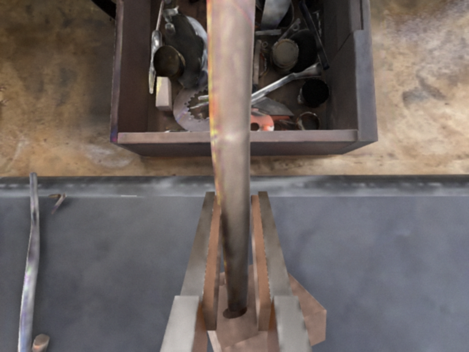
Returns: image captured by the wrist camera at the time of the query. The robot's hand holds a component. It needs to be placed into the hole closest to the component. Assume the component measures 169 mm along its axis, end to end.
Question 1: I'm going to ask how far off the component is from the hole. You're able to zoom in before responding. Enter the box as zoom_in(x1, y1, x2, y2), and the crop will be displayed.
zoom_in(190, 240, 290, 340)
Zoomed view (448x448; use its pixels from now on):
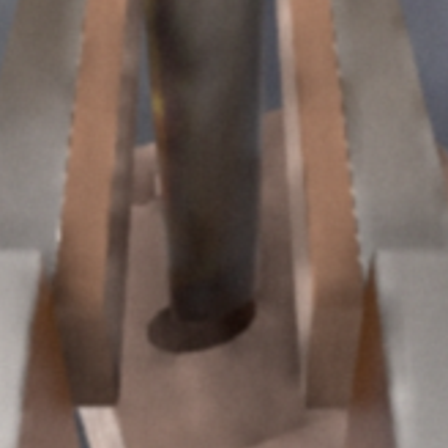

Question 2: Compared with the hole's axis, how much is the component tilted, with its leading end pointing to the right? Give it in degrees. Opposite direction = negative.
-1

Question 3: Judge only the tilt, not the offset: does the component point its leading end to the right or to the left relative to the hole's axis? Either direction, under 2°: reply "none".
none

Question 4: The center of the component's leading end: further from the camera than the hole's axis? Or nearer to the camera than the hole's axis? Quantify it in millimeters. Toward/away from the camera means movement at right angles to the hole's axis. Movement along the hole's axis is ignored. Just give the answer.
0.5 mm nearer

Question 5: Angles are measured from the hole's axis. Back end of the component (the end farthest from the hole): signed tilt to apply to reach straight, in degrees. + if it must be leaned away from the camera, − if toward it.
11°
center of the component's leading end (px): (214,303)
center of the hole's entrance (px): (201,320)
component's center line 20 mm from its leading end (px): (212,173)
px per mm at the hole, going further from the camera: 6.7
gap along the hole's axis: 2.8 mm
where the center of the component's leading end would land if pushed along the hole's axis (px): (215,323)
